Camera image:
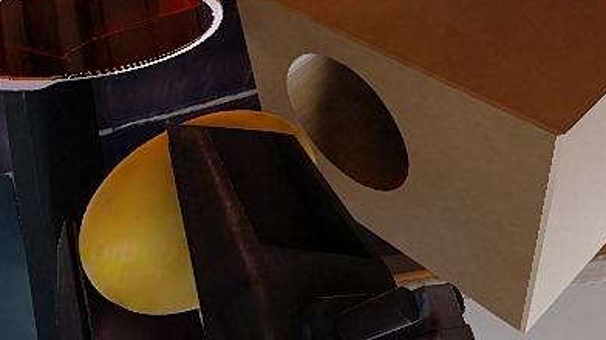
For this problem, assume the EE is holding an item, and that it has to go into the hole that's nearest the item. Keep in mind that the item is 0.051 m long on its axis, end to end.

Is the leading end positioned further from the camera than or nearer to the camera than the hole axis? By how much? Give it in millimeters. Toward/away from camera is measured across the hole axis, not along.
0.4 mm further

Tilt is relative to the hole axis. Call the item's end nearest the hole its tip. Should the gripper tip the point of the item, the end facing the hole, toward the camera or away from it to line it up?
Away from it

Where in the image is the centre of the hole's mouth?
[344, 124]

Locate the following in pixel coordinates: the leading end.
[303, 142]

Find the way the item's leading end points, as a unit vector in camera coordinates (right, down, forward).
[0.81, -0.51, 0.29]

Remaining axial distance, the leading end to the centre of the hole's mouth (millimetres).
10.1 mm

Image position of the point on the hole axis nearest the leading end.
[311, 151]

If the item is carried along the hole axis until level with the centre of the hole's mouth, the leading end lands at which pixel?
[336, 115]

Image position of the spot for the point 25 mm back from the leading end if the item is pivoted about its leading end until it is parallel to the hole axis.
[213, 214]
